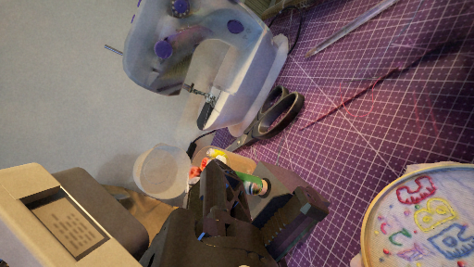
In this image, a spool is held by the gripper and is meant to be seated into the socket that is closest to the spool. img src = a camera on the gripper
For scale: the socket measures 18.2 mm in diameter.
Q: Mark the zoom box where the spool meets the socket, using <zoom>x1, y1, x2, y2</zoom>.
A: <zoom>230, 140, 330, 240</zoom>
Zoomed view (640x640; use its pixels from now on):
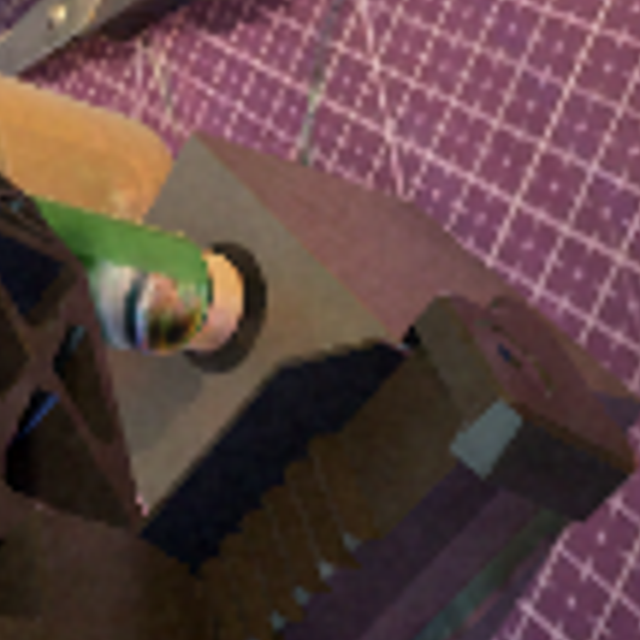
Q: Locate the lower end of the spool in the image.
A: [209, 303]
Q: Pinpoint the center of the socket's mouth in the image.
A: [220, 307]
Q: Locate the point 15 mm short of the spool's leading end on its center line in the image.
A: [125, 284]
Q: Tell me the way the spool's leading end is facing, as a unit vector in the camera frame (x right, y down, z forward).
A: [0.81, 0.30, 0.51]
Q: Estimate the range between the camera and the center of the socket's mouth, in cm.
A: 19.7 cm
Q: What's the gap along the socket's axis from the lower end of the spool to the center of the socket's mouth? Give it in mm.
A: 0.4 mm
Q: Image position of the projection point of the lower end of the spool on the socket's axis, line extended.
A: [217, 306]
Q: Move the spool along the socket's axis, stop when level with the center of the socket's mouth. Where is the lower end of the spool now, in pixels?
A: [211, 303]
